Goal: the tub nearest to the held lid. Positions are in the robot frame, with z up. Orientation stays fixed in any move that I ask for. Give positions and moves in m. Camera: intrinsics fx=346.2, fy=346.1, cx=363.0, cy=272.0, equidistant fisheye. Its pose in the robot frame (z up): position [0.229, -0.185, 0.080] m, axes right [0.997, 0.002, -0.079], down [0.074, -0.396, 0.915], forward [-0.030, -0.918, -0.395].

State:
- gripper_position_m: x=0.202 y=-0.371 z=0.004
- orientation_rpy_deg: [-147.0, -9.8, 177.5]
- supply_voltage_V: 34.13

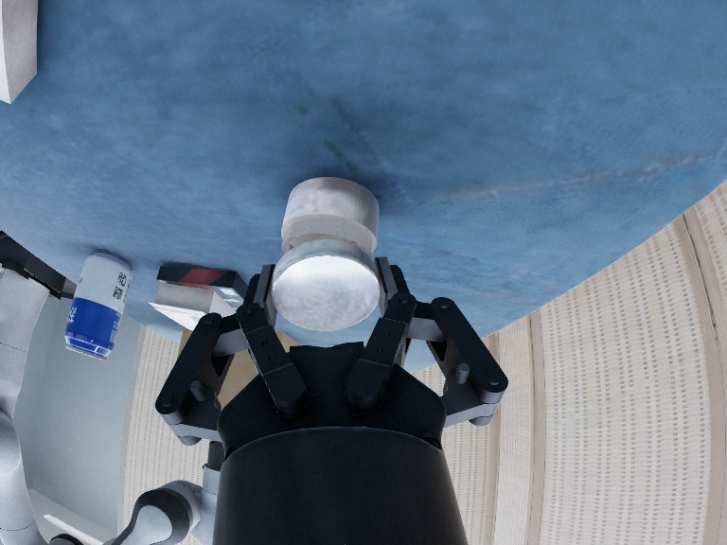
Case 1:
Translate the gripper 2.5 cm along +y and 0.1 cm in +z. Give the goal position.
x=0.202 y=-0.346 z=0.005
